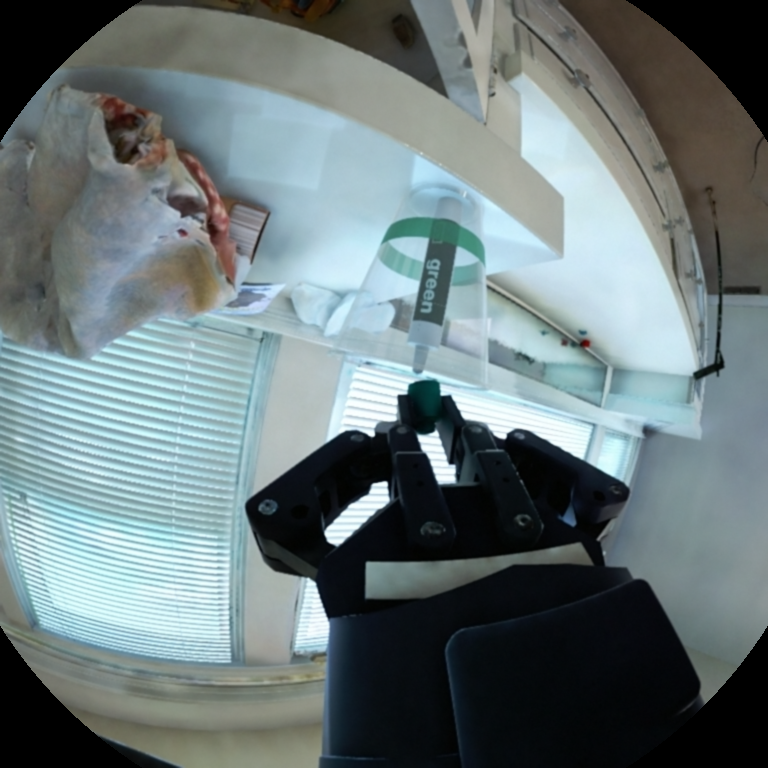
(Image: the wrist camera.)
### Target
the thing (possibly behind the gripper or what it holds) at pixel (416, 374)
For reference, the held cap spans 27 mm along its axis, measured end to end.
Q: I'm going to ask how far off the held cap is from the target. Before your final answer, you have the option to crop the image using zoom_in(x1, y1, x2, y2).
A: zoom_in(360, 350, 460, 450)
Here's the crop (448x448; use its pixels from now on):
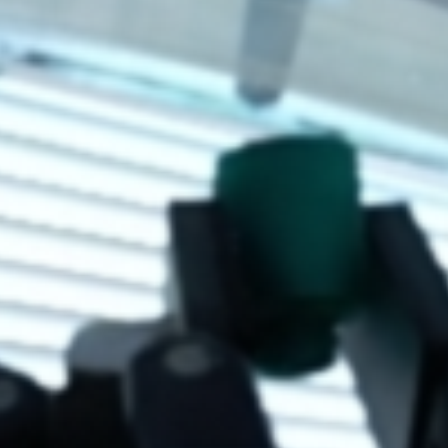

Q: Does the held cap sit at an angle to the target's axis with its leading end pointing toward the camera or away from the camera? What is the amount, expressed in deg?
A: Away, 19°
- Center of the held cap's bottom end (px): [285, 155]
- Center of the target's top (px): [254, 109]
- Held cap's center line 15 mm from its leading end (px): [290, 273]
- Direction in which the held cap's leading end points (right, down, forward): [0.00, -0.94, 0.34]
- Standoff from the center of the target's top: 4.3 mm
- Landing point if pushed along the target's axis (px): [292, 120]
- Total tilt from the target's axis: 23°
